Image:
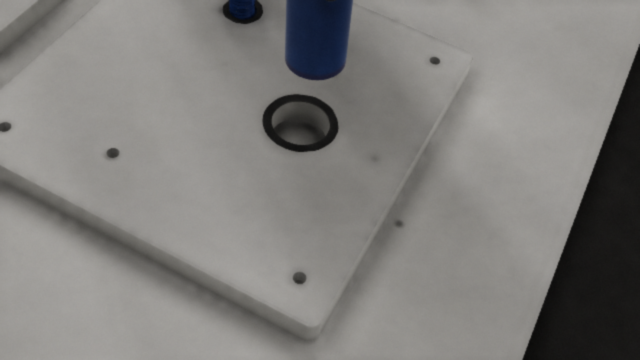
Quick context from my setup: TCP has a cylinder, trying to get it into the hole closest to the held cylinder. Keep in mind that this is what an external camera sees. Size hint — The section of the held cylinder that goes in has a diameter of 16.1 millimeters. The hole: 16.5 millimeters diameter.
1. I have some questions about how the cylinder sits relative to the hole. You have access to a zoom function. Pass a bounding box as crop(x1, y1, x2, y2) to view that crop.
crop(190, 0, 410, 220)
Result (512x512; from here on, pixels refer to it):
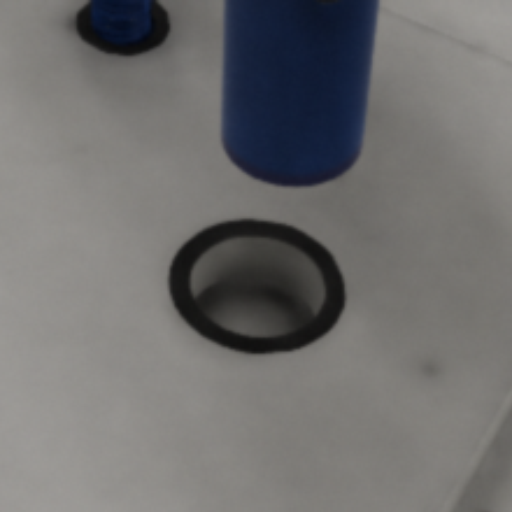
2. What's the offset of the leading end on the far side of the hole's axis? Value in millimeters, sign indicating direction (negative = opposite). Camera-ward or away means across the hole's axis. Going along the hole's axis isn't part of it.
+1
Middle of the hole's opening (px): (258, 284)
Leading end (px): (291, 138)
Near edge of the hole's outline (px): (250, 336)
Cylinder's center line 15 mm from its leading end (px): (298, 35)
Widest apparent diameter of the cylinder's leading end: 143 px
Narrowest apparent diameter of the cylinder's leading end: 101 px
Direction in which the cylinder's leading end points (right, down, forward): [-0.05, 0.60, 0.80]
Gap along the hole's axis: 25 mm
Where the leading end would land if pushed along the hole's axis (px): (270, 283)
